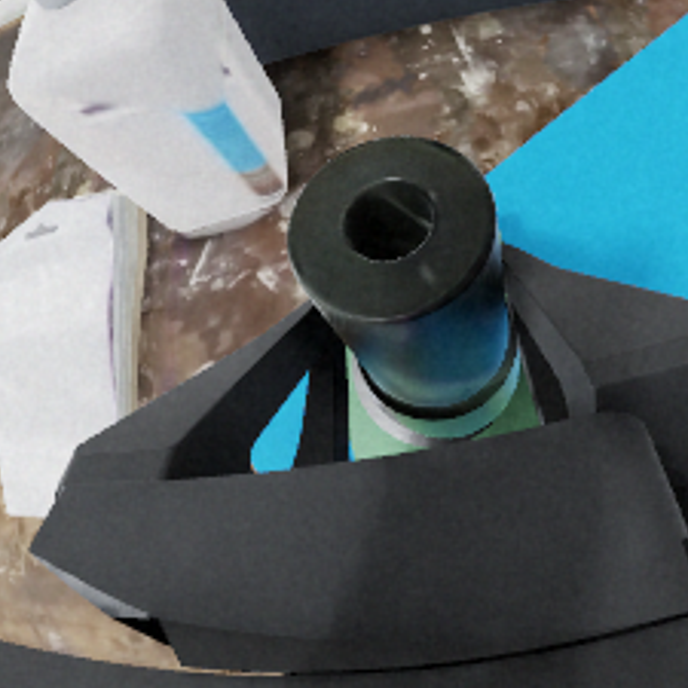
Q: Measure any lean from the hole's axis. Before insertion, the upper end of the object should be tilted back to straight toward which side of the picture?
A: Right
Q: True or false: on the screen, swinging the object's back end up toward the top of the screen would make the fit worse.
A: True
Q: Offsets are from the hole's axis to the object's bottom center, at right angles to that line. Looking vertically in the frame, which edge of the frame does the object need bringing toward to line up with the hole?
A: The top edge
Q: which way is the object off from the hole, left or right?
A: right
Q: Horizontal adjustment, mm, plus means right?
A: -5 mm
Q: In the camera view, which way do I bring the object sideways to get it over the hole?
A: To the left
